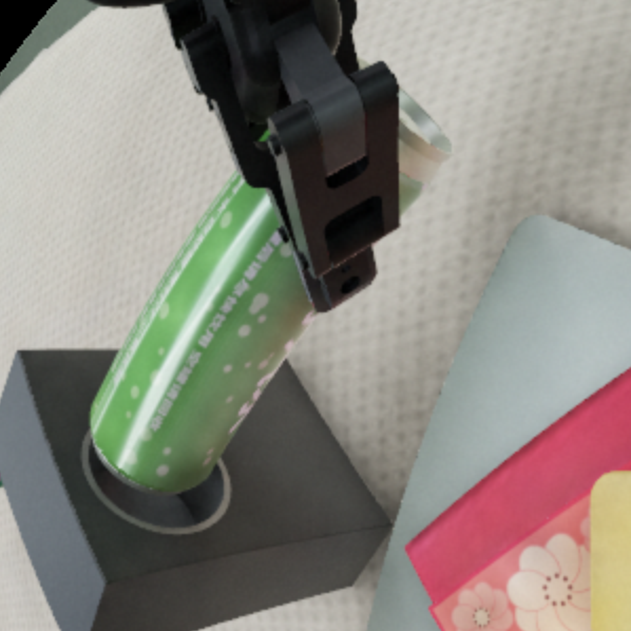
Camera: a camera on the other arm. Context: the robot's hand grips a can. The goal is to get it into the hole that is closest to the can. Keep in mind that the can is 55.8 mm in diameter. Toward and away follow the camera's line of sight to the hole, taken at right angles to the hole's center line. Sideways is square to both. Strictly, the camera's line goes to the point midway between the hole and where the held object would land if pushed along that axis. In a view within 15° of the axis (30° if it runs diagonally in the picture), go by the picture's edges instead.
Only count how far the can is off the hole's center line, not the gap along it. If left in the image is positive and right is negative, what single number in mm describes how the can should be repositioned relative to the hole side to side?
-7.8 mm
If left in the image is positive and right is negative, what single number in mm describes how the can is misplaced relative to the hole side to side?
+7.8 mm
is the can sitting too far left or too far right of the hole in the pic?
too far left
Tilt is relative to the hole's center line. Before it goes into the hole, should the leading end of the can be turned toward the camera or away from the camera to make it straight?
away
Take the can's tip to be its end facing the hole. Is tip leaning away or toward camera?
toward
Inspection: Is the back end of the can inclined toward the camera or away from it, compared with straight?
The back end is inclined 2° away from the camera.
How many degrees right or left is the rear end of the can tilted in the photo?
3° right.
